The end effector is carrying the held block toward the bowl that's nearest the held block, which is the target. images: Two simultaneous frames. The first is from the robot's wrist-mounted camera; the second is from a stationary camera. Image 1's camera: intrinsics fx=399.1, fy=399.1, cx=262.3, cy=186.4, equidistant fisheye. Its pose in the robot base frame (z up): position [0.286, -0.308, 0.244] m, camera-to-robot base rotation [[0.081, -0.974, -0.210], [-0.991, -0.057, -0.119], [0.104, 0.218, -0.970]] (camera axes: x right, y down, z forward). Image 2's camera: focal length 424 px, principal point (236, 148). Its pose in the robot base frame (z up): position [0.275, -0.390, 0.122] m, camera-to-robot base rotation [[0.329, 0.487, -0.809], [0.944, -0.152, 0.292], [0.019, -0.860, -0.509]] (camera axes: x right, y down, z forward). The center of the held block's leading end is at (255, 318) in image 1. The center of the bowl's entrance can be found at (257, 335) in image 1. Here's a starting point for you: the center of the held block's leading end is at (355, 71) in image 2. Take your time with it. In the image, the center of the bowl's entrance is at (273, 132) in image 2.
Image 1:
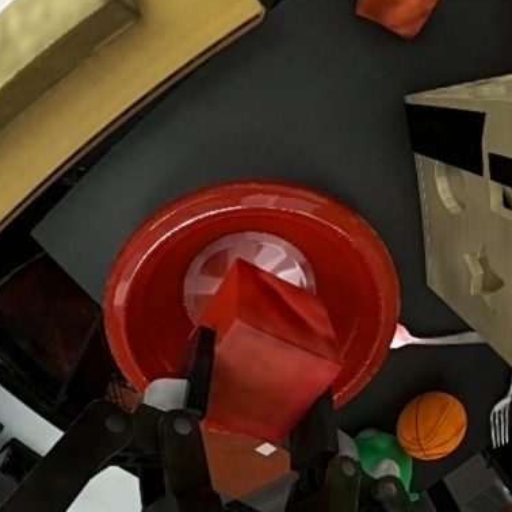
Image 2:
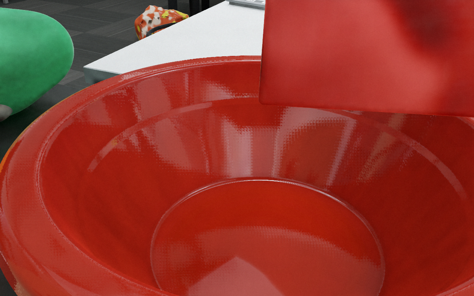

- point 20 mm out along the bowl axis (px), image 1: (260, 356)
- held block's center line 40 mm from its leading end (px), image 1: (266, 372)
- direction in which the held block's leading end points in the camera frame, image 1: [-0.12, -0.22, 0.97]
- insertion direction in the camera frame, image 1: [-0.10, -0.22, 0.97]
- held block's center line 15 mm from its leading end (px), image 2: (364, 9)
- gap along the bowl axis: 32.6 mm
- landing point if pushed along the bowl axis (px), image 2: (337, 179)
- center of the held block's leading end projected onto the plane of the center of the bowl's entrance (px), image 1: (249, 286)

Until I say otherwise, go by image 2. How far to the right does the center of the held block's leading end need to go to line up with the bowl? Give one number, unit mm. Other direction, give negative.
-21.1

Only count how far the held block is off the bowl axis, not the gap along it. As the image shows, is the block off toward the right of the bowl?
Yes

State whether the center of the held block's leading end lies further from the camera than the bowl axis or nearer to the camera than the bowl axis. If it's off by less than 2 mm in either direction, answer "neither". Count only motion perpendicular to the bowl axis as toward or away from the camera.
nearer

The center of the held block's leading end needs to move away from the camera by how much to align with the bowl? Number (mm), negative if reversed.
23.9
